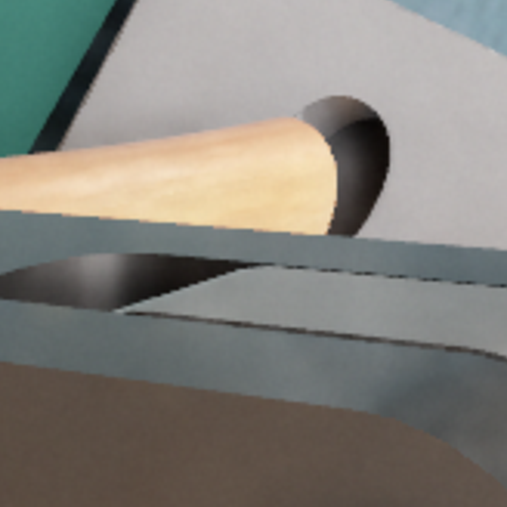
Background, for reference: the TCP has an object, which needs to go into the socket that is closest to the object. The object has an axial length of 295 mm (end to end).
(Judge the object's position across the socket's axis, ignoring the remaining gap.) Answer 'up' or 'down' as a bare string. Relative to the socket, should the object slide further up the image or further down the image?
up
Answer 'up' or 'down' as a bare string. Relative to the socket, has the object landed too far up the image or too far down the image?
down
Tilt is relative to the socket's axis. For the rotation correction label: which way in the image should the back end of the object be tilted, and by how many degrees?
Right, 12.6°
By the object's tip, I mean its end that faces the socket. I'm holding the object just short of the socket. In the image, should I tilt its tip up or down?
Down
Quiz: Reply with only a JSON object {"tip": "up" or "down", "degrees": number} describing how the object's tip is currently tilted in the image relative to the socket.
{"tip": "up", "degrees": 11.3}
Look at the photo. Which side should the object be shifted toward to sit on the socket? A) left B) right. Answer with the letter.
B
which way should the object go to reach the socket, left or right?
right
